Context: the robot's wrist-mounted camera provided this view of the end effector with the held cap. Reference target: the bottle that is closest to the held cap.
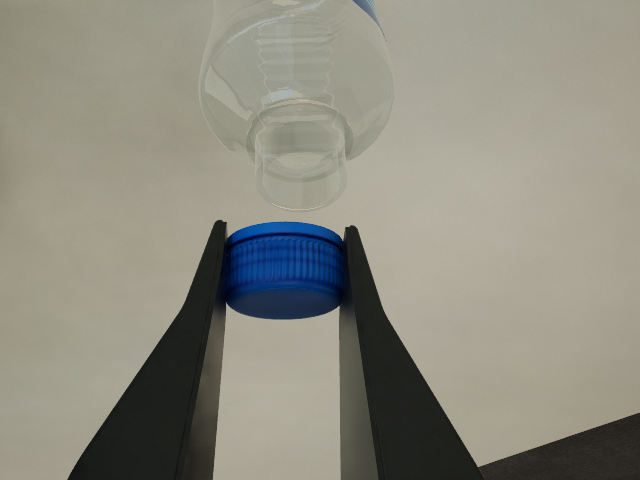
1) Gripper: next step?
Tilt the held cap's tail end 17.4 degrees toward the viewer, pivoting on its leading end. Shift the held cap 5 mm to the right and 4 mm toward the viewer. Then push it straight on.
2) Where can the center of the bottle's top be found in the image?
(301, 181)
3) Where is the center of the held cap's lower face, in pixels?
(284, 245)
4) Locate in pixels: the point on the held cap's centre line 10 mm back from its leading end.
(284, 280)
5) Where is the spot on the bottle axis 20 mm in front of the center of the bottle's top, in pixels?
(303, 234)
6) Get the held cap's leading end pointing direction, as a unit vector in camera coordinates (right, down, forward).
[-0.03, -0.92, 0.39]
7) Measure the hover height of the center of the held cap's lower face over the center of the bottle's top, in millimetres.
21
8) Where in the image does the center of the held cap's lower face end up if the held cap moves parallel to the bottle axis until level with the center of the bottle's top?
(283, 190)
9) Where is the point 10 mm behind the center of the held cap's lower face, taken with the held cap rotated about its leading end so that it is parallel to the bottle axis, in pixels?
(285, 275)
